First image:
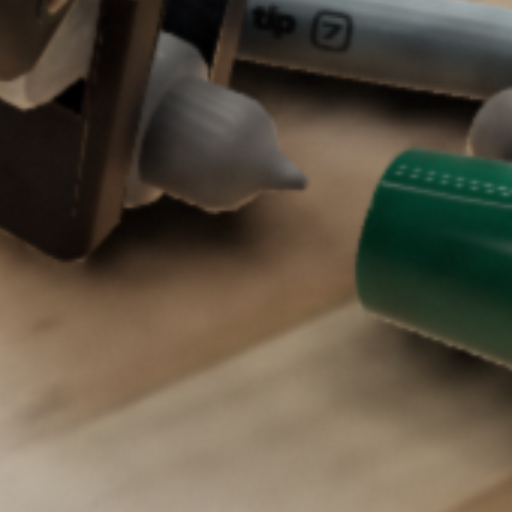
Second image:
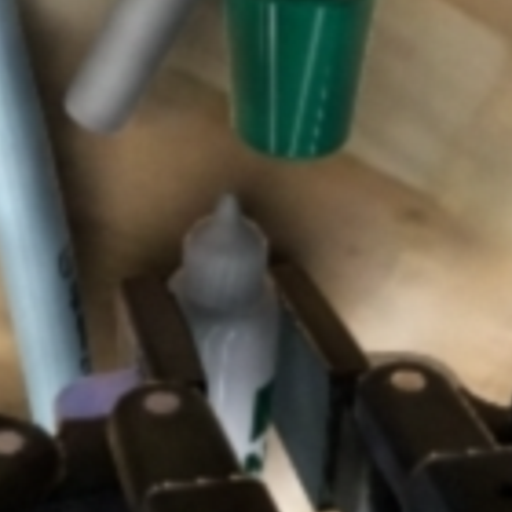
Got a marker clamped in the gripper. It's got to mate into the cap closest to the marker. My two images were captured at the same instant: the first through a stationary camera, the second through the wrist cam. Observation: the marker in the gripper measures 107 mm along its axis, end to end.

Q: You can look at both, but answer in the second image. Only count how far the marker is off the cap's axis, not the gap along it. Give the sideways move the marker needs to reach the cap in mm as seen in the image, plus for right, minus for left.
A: +8 mm
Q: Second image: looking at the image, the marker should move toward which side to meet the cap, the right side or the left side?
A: the right side
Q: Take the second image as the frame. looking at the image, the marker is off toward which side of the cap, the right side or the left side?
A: the left side
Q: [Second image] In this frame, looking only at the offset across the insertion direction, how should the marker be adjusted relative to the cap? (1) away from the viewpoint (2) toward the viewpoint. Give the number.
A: 2
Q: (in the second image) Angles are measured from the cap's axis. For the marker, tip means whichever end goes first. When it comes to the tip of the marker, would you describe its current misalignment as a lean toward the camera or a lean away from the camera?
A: Away
